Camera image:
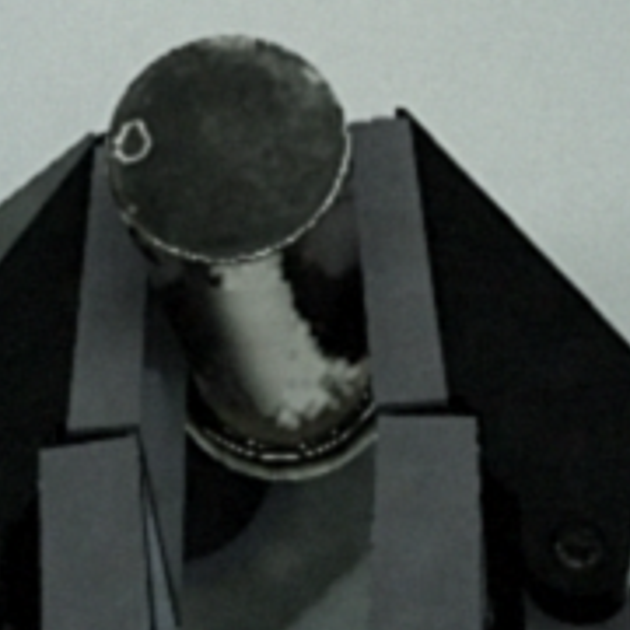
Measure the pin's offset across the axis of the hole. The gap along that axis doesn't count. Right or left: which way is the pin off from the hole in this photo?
It's off to the right.
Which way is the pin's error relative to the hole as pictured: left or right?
Right
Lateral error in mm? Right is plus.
17 mm
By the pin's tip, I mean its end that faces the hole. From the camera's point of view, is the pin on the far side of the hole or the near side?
The near side
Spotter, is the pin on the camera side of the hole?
Yes
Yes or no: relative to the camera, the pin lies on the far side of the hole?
No
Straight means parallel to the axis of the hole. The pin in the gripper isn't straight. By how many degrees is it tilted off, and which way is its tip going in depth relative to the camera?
4°, tip away from the camera
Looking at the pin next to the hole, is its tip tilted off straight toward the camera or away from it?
Its tip is tilted off away from the camera.
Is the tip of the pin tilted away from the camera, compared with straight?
Yes
